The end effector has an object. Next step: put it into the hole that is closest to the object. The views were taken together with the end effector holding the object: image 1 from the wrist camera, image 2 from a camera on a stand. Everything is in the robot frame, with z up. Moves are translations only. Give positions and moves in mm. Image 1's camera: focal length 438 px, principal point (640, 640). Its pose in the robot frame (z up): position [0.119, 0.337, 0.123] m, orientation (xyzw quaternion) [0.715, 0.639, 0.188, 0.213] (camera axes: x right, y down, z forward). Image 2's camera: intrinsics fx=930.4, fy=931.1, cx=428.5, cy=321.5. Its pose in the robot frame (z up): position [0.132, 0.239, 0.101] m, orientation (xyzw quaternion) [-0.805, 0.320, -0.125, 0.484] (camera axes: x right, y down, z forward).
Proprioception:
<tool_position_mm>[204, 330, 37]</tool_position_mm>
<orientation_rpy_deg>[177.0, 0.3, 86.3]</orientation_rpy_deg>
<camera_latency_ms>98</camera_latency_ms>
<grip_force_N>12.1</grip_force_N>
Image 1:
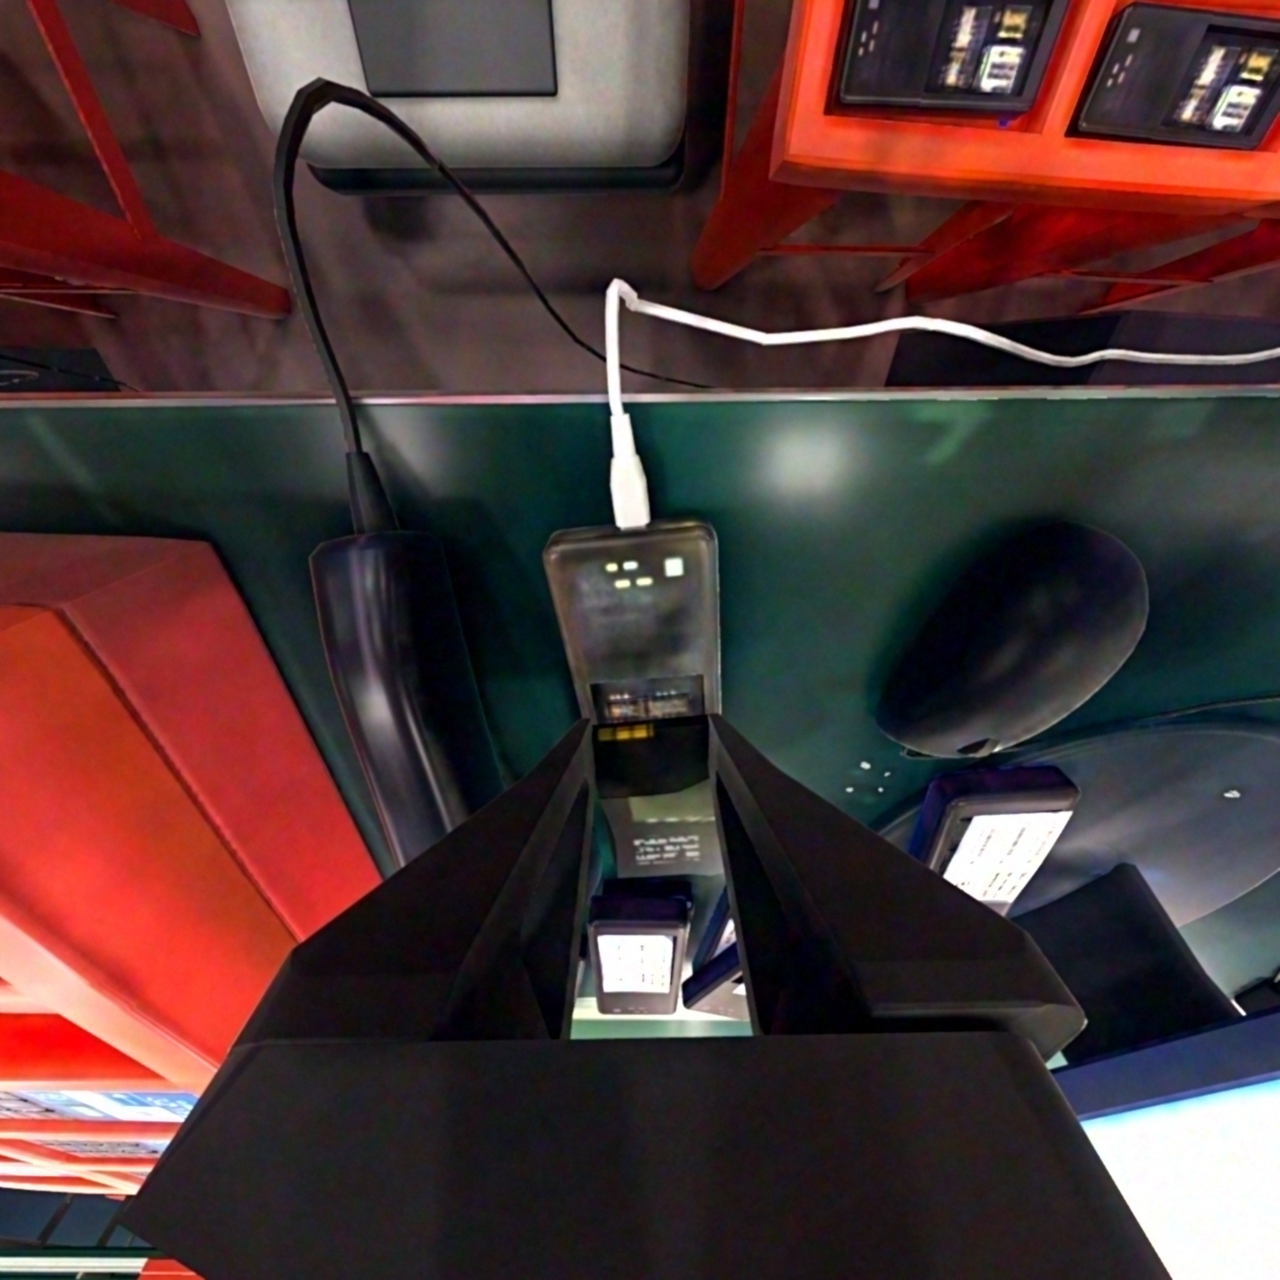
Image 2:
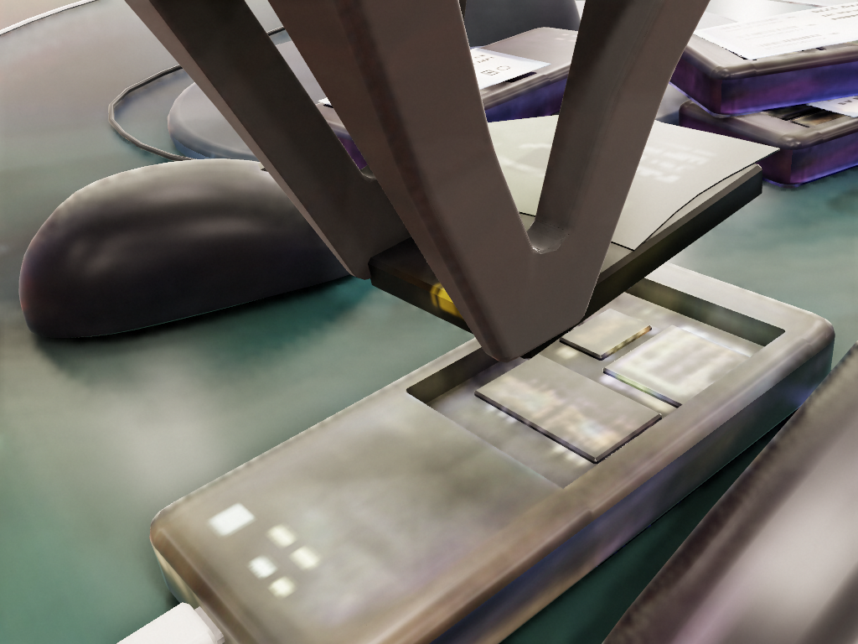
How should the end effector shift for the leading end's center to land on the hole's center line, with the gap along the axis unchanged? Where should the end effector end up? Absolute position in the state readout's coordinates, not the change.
[209, 329, 37]
